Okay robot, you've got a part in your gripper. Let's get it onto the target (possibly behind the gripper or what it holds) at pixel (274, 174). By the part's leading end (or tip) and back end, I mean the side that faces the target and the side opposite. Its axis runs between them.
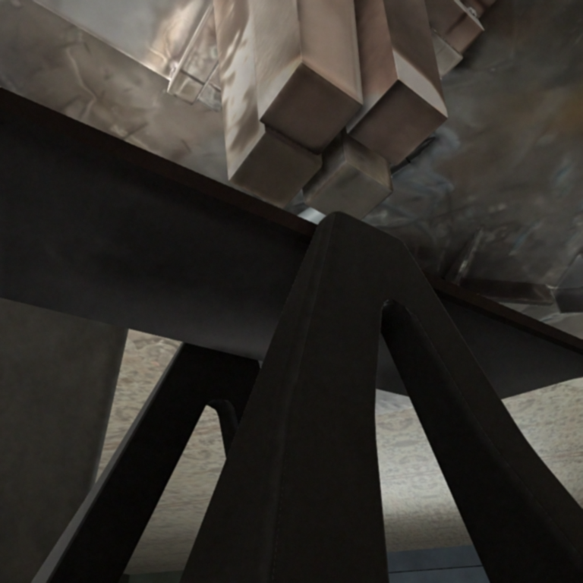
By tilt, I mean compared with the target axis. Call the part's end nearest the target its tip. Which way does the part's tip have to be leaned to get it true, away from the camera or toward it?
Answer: Away
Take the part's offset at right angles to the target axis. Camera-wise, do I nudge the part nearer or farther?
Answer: farther
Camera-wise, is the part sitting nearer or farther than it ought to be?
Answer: nearer
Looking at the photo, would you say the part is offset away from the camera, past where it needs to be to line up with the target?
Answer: No
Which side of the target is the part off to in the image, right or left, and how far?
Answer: Right, 2 mm
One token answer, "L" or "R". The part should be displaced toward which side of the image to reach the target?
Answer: L
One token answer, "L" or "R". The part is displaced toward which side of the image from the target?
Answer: R
